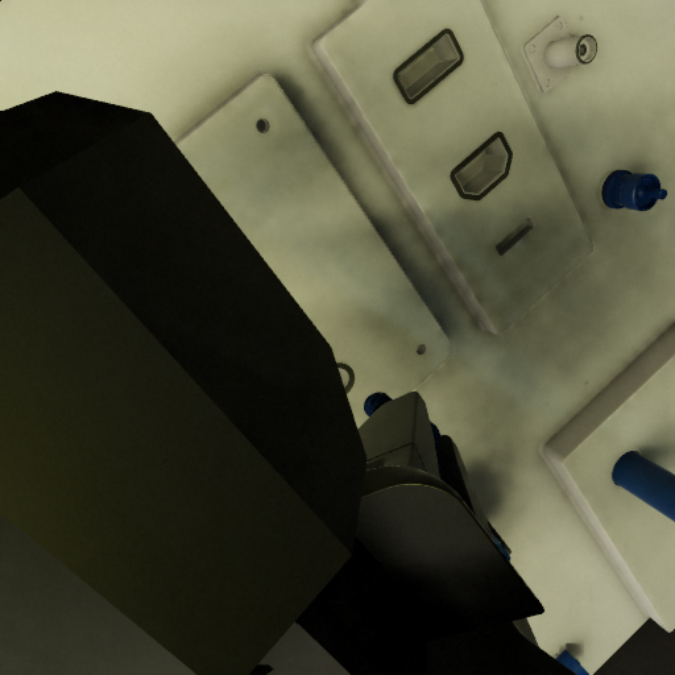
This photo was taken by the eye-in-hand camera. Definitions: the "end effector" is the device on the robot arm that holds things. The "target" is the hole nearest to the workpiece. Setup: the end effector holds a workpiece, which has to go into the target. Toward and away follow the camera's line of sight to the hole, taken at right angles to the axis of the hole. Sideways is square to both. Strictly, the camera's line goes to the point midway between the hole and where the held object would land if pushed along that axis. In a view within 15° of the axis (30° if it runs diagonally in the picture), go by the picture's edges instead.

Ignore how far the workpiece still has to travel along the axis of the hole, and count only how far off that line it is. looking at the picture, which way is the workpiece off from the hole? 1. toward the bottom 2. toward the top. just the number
2

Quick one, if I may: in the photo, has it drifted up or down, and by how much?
Up, 3 mm
